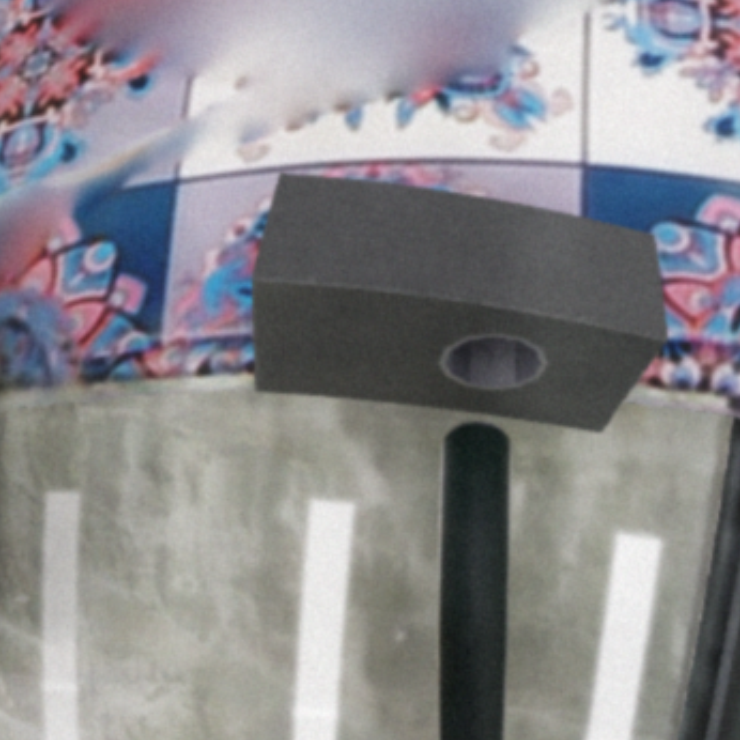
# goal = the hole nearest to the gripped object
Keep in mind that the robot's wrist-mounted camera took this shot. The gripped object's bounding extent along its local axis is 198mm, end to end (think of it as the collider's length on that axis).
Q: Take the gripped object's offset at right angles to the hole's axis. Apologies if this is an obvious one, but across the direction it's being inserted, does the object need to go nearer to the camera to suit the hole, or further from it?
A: nearer

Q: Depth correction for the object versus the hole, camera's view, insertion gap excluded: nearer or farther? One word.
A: nearer

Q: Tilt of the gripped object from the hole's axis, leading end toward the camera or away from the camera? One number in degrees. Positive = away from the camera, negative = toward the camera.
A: 0

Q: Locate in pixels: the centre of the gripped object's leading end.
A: [477, 429]

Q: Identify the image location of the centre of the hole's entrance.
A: [493, 362]

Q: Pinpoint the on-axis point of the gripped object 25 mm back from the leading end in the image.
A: [474, 544]

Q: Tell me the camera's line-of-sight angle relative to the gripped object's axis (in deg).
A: 56°

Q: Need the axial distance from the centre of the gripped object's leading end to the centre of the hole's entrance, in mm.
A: 8 mm

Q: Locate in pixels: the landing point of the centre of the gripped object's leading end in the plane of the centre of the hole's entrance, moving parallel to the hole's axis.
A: [478, 394]

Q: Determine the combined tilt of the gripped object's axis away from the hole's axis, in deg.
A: 0°
